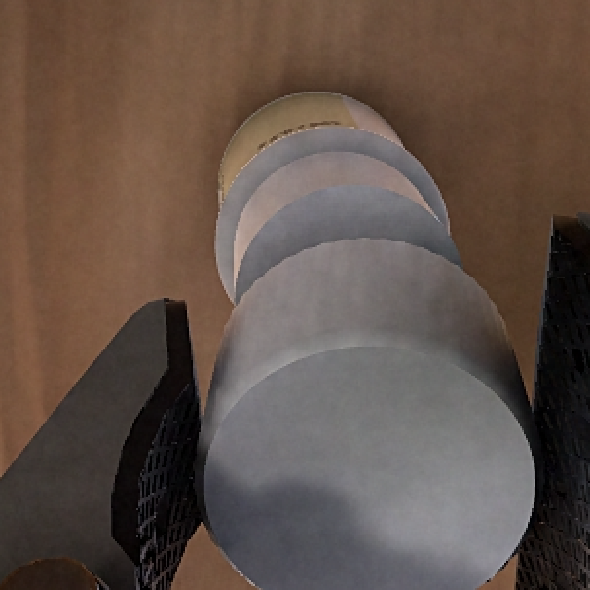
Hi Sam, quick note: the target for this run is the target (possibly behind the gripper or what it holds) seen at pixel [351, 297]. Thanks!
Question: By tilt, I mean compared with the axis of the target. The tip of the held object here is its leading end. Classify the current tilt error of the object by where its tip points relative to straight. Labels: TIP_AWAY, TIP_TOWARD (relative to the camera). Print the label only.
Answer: TIP_TOWARD

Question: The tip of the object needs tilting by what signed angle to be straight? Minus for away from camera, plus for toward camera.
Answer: -5°

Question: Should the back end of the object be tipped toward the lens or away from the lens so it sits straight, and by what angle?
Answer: Toward the lens, 5°

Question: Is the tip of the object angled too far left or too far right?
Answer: Too far right

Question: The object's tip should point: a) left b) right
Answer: a

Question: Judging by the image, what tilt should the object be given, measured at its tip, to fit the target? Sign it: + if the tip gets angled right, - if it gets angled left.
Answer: -7°

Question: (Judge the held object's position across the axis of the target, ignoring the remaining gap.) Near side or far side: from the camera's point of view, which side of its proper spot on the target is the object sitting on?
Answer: Far side

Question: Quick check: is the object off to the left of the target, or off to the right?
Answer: It's off to the left.

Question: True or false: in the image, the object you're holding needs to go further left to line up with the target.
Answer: False

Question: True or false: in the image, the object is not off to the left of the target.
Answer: False
